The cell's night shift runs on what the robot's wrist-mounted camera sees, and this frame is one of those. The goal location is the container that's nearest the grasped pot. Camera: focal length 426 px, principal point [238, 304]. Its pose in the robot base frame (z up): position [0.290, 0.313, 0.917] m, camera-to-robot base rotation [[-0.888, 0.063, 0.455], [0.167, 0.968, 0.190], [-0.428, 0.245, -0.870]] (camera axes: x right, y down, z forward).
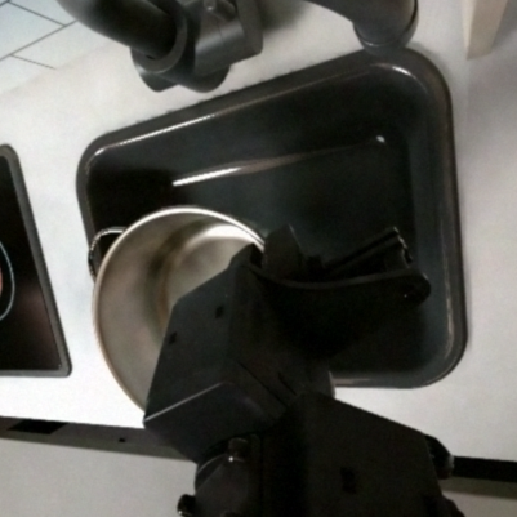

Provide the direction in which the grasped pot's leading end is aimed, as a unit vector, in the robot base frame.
[0.07, 0.03, -1.00]

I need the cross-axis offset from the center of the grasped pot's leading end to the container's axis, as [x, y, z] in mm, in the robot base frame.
[-4.6, -31.0, 0.0]

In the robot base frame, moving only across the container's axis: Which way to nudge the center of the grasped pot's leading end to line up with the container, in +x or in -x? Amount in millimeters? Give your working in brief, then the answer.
Move down in the image ≈ -28.5 mm, along [-0.28, 0.96, 0.00]
Move away from the camera ≈ -13.0 mm, along [0.96, 0.28, 0.00]
x: -28.5 × -0.28 + -13.0 × 0.96 = -4.5 mm
=> -x, 4.5 mm

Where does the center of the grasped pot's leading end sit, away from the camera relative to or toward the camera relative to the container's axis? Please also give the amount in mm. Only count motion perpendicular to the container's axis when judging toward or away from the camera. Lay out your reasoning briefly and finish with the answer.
Leading end at [230, 306], container at [237, 252]
Gap along the axis ≈ 13.2 mm
Pushed straight in, it lands at [239, 301]
Its miss has a component of 18.4 px away from the camera
Scale that way ≈ 1.42 px/mm
Offset = 18.4 / 1.42 = 13.0 mm
=> Away, 13.0 mm

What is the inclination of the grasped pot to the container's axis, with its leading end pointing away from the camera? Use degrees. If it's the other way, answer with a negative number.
4

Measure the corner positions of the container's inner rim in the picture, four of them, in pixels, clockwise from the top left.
[74, 157], [428, 47], [453, 378], [124, 373]

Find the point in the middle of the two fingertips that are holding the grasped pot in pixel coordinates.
[274, 252]

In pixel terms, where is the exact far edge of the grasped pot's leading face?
[170, 331]

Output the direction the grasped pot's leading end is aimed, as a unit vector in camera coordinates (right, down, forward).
[0.37, -0.21, 0.90]
